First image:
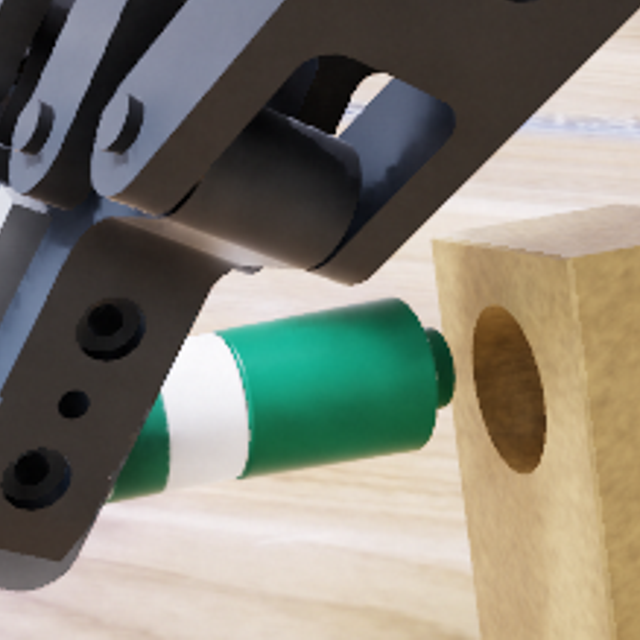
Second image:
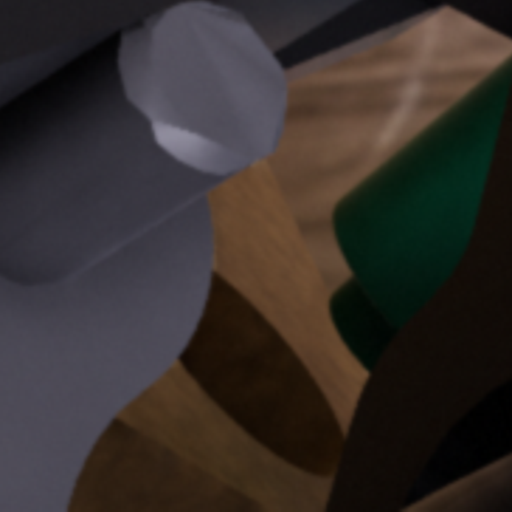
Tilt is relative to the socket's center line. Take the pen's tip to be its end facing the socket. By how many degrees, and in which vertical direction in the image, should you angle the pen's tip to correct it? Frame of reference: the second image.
2° up
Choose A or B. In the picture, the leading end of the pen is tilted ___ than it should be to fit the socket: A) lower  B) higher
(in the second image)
A
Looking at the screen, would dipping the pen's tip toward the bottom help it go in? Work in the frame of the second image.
No
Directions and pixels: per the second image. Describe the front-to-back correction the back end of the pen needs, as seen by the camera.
Leaning away from the camera
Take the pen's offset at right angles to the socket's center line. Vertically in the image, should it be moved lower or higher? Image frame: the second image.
Higher
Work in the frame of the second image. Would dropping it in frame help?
No
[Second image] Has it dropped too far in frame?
Yes
